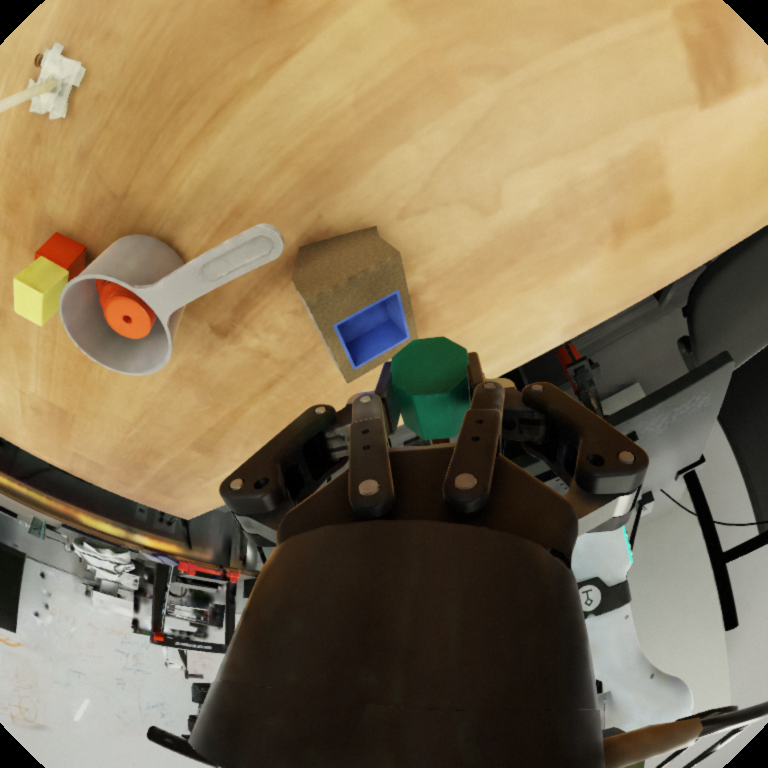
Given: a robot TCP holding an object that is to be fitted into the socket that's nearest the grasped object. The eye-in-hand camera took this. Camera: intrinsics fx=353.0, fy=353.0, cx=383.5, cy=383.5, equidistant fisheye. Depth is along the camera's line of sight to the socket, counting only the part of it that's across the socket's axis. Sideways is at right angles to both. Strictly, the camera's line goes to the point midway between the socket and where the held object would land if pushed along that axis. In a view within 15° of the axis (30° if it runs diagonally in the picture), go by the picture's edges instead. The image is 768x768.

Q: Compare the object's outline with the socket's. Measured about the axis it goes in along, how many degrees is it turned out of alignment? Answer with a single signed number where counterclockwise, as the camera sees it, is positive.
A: -3 degrees
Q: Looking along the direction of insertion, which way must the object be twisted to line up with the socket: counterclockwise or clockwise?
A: counterclockwise
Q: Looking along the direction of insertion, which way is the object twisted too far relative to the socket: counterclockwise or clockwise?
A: clockwise
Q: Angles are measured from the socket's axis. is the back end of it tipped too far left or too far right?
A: right
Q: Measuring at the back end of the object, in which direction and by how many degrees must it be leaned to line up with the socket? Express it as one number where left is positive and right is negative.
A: +15°
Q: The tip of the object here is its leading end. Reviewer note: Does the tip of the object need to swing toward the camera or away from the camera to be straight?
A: The tip needs to swing 2° toward the camera.
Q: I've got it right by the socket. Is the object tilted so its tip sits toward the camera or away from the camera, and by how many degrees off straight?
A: Tip away from the camera, 2°
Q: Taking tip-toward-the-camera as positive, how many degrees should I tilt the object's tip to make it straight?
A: 2 degrees
